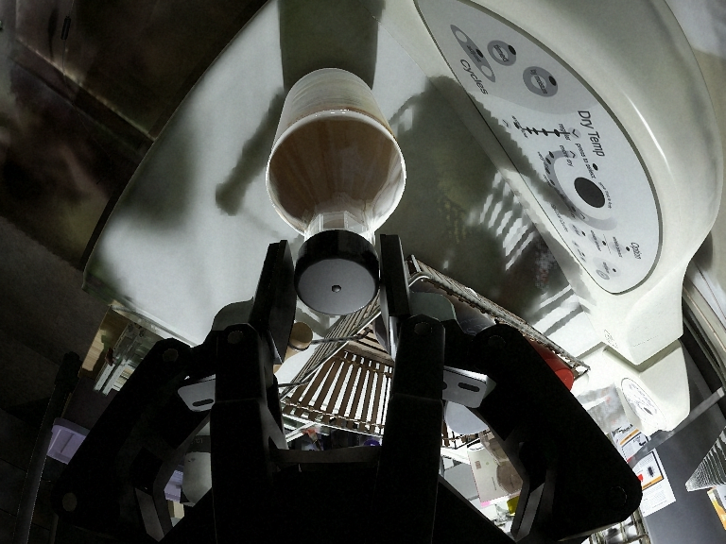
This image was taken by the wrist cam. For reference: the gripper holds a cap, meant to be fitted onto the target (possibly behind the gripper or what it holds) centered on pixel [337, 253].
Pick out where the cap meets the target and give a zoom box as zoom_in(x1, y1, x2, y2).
zoom_in(260, 190, 400, 330)
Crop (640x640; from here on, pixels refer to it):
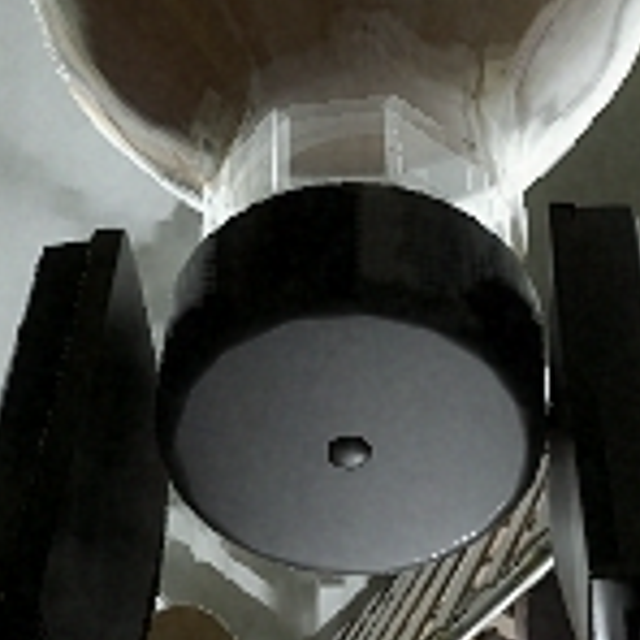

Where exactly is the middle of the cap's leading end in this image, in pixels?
[354, 336]

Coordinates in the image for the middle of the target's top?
[354, 290]

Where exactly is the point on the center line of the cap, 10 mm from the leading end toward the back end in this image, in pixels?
[347, 422]

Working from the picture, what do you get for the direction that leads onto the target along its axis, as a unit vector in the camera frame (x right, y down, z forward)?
[-0.09, -0.67, 0.74]

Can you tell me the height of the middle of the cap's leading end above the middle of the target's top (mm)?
3 mm

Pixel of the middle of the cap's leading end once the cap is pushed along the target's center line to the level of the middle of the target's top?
[352, 310]

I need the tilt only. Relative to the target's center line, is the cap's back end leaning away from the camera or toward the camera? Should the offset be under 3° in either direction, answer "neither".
neither

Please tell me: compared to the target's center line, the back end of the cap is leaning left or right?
left

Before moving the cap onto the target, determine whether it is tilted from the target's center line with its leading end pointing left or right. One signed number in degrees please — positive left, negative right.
-5

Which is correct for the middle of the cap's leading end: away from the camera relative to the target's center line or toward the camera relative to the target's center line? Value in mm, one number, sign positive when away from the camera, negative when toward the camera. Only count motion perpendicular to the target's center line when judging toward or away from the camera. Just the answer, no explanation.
2
